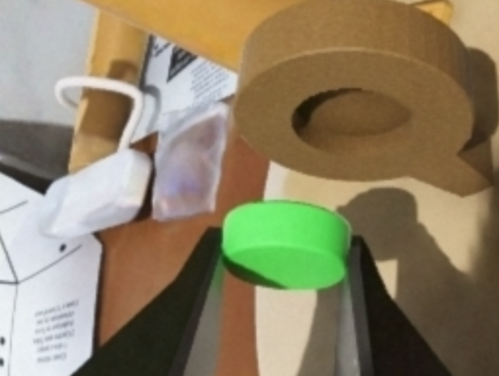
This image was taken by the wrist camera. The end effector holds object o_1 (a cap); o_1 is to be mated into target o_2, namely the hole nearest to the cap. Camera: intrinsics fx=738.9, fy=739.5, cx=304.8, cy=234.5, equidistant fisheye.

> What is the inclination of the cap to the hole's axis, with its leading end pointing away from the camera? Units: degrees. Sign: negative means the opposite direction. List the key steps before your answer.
Leading end at (287, 228)
10 mm back along its center line: (284, 264)
If it were straight, that would be at (284, 263)
The difference has a component of 0.2 px further from the camera
At about 1.47 px/mm, that's 0.2 / 1.47 = 0.1 mm
Its tail end leans asin(0.1 / 10) = 1° that way, so its leading end points nearer to the camera
Final answer: -1
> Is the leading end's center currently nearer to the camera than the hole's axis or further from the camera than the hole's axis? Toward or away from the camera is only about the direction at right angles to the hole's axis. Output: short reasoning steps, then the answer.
Leading end at (287, 228), hole at (353, 125)
Gap along the axis ≈ 31.0 mm
Pushed straight in, it lands at (296, 127)
Its miss has a component of 6.5 px further from the camera
Scale that way ≈ 1.94 px/mm
Offset = 6.5 / 1.94 = 3.4 mm
Final answer: Further
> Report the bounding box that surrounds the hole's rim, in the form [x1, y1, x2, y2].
[291, 88, 416, 156]
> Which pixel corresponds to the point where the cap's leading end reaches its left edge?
(224, 224)
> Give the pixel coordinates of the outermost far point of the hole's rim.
(349, 156)
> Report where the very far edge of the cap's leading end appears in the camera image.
(288, 251)
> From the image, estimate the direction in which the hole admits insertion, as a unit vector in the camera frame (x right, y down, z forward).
[0.07, -0.91, 0.41]
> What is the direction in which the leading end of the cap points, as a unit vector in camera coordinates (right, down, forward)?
[0.06, -0.92, 0.39]
